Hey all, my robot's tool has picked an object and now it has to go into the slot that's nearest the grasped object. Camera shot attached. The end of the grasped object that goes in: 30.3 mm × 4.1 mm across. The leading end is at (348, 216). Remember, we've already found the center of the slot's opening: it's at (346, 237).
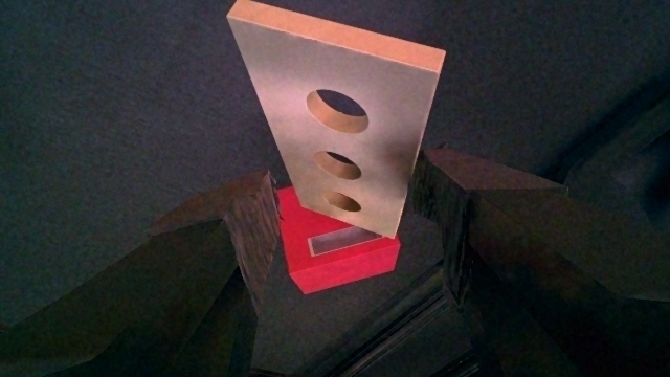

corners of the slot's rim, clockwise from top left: (310, 238), (377, 220), (382, 237), (314, 255)
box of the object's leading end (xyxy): [300, 195, 398, 239]
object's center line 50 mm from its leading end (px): (340, 121)
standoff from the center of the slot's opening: 73.8 mm
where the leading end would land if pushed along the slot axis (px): (354, 273)
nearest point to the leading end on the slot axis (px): (336, 165)
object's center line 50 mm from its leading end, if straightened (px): (337, 117)

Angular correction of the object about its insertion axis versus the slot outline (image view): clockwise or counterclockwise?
counterclockwise

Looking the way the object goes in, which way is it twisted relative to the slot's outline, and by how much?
Clockwise, 36°

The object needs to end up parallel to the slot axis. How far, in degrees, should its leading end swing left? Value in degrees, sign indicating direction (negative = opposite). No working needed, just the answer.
-1

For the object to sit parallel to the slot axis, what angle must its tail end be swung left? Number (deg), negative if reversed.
1

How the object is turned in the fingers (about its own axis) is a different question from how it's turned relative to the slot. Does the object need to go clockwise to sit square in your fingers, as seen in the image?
No

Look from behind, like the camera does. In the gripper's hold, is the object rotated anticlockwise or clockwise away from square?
It's rotated clockwise by 25 degrees.

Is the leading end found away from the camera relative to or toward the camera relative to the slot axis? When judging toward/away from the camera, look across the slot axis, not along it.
toward

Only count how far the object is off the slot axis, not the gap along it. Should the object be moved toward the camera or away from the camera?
away from the camera
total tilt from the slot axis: 1°
